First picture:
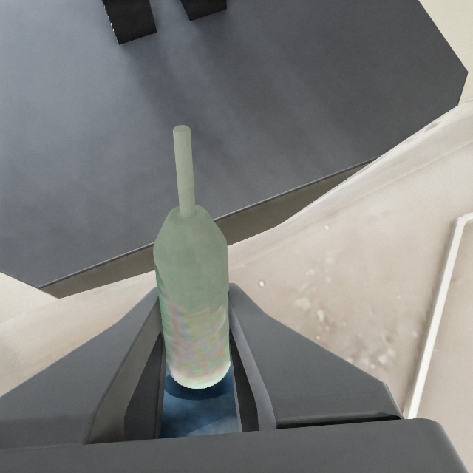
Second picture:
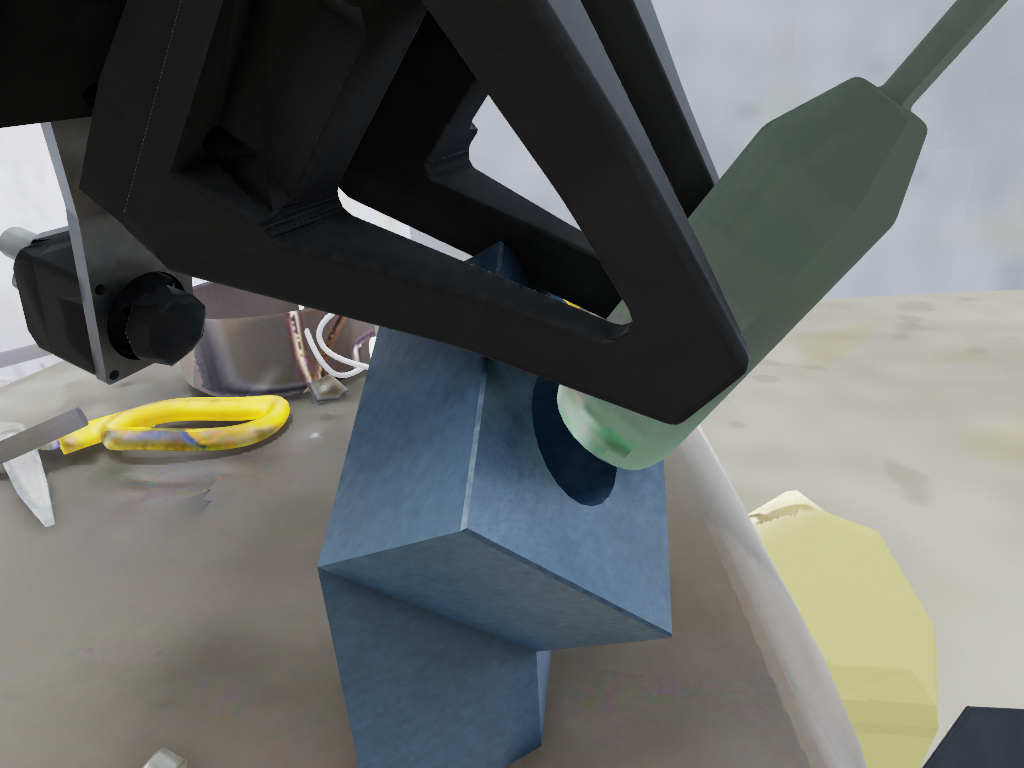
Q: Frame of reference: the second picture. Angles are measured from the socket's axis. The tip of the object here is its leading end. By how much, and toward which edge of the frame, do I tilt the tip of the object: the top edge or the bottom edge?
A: 25° toward the top edge
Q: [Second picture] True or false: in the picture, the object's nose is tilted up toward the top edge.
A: False
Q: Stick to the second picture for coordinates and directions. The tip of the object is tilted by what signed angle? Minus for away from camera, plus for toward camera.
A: -10°
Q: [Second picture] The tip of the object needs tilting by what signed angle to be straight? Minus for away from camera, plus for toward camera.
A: +10°
